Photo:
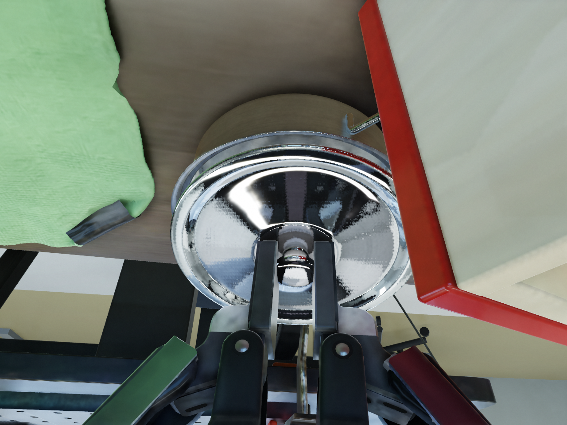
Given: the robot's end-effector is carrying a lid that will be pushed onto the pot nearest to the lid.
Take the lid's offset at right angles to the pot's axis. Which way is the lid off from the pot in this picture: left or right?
right

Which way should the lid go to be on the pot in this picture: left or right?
left

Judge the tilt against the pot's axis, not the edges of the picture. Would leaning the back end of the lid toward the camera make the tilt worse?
Yes

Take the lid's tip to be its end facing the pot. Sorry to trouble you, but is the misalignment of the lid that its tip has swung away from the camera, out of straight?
Yes

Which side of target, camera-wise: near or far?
Far.

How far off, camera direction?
1.8 mm too far from the camera.
